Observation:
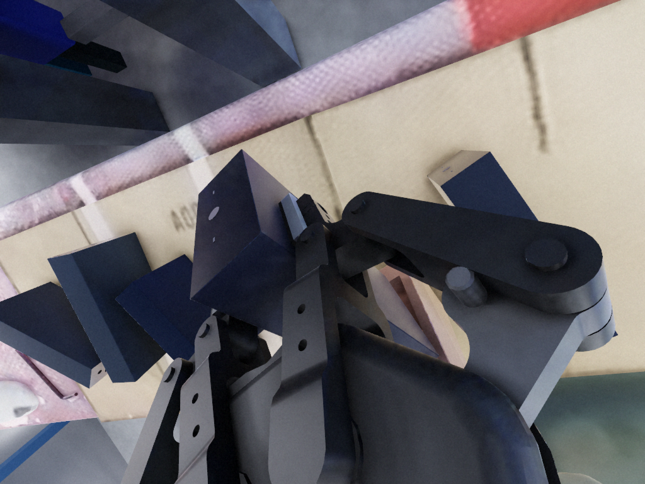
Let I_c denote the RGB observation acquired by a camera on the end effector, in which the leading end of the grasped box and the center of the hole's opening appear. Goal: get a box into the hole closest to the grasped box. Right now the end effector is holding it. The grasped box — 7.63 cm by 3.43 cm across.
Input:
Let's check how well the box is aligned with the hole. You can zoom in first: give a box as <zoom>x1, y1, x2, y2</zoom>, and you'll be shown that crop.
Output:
<zoom>190, 120, 510, 440</zoom>
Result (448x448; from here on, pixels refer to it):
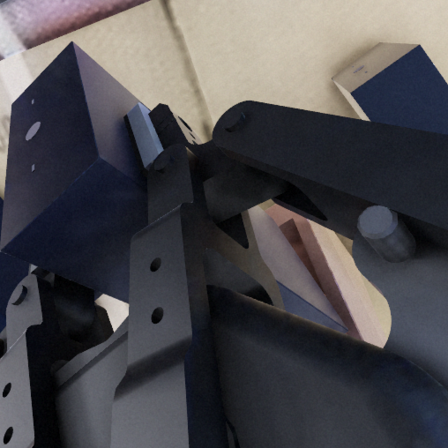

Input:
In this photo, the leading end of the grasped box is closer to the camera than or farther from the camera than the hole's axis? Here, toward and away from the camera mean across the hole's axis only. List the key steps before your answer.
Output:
Leading end at (280, 285), hole at (284, 288)
Gap along the axis ≈ 6.7 mm
Pushed straight in, it lands at (287, 290)
Its miss has a component of 3.5 px closer to the camera
Scale that way ≈ 1.52 px/mm
Offset = 3.5 / 1.52 = 2.3 mm
So: closer

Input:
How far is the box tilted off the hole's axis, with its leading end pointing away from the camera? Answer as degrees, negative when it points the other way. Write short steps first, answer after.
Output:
If it were straight, the box would be seen about 39° from end-on
It's seen about 32° from end-on
Its tail end leans 39 - 32 = 7° closer to the camera, so its leading end points farther from the camera
So: 7

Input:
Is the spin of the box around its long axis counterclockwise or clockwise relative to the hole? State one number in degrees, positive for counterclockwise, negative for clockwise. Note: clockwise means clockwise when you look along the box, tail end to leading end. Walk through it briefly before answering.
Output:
Across its leading end, its midline runs from (255, 304) to (305, 267)
Matched to the hole, that would run from (254, 299) to (308, 271)
So it's rolled about 9° counterclockwise
So: 9

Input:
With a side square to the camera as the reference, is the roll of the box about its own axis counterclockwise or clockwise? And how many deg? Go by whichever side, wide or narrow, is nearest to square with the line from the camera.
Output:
23 degrees clockwise
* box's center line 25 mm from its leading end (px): (257, 270)
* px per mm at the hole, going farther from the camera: 1.5
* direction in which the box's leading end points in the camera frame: [0.61, 0.49, 0.62]
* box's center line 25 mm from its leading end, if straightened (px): (254, 265)
